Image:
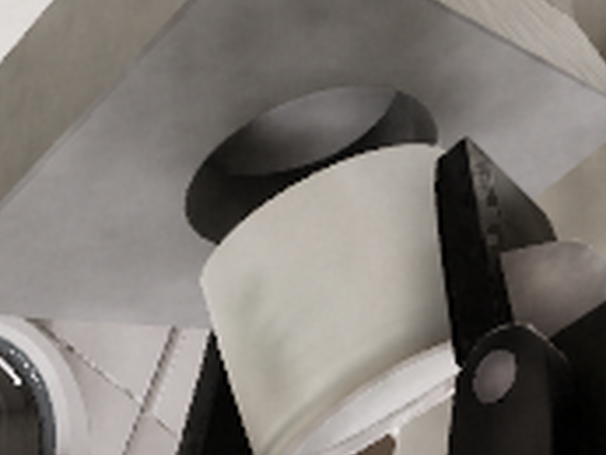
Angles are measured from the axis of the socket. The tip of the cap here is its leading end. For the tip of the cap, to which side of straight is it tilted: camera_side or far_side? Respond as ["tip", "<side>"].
["tip", "camera_side"]
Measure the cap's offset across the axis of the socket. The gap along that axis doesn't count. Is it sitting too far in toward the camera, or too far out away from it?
Too far in toward the camera
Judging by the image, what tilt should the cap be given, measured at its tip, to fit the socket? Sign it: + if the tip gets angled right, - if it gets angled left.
4°
